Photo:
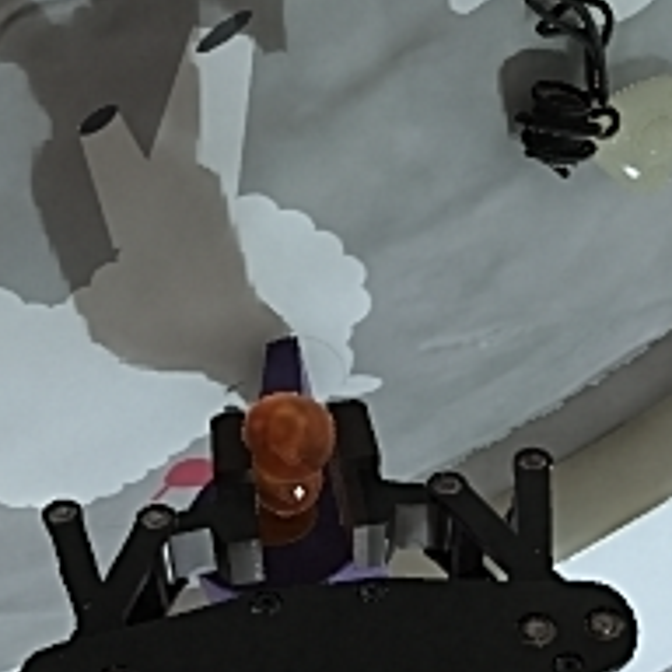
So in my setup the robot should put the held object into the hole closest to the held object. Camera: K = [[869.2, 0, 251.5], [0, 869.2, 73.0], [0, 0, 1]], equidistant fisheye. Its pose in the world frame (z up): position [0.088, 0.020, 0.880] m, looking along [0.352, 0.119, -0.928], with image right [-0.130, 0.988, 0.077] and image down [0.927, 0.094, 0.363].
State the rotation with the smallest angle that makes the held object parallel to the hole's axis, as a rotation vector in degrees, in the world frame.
[2, -6, 11]

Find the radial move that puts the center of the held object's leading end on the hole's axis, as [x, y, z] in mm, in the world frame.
[0.8, -2.3, -1.9]

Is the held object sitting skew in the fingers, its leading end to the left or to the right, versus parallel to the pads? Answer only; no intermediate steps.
Left

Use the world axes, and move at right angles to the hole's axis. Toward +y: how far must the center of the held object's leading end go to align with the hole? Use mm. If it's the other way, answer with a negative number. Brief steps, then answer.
Move to the right ≈ -2.1 mm, along [-0.34, 0.93, -0.14]
Move away from the viewer ≈ 2.2 mm, along [0.05, -0.13, -0.99]
y: -2.1 × 0.93 + 2.2 × -0.13 = -2.2 mm
Answer: -2.2

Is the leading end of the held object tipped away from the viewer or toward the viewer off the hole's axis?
Away

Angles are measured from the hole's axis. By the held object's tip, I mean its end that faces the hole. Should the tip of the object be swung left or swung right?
It should be swung right.
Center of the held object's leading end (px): (285, 510)
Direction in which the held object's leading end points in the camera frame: [0.01, 0.88, 0.47]
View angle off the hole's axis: 40°
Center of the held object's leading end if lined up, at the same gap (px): (273, 505)
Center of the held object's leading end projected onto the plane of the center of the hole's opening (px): (289, 521)
